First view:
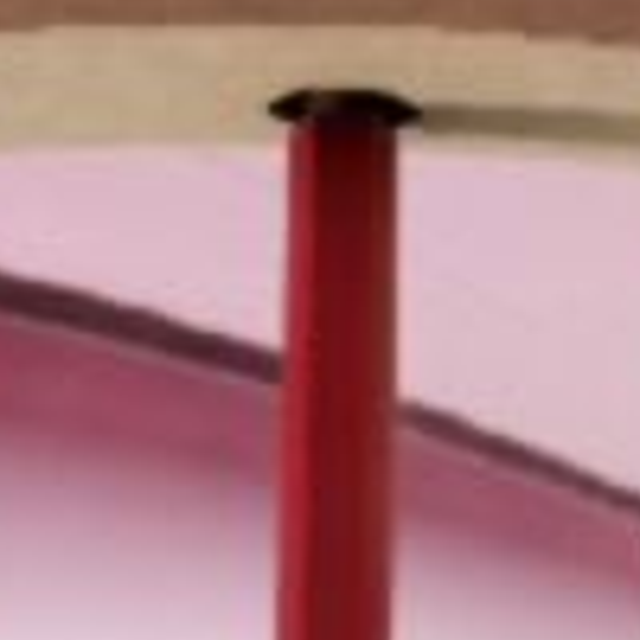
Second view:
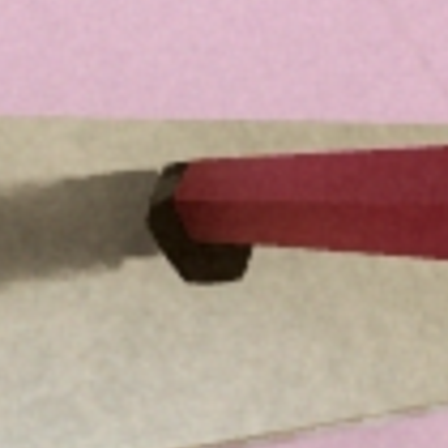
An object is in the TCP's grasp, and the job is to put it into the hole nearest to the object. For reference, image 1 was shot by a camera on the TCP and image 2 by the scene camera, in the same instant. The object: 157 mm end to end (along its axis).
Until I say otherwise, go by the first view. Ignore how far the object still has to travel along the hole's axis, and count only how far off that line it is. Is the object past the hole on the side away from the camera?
Yes
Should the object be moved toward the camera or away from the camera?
toward the camera
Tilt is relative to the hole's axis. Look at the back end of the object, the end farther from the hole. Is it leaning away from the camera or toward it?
Toward it
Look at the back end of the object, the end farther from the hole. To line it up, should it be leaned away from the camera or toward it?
Away
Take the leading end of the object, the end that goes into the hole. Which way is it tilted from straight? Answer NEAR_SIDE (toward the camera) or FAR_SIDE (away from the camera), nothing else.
FAR_SIDE
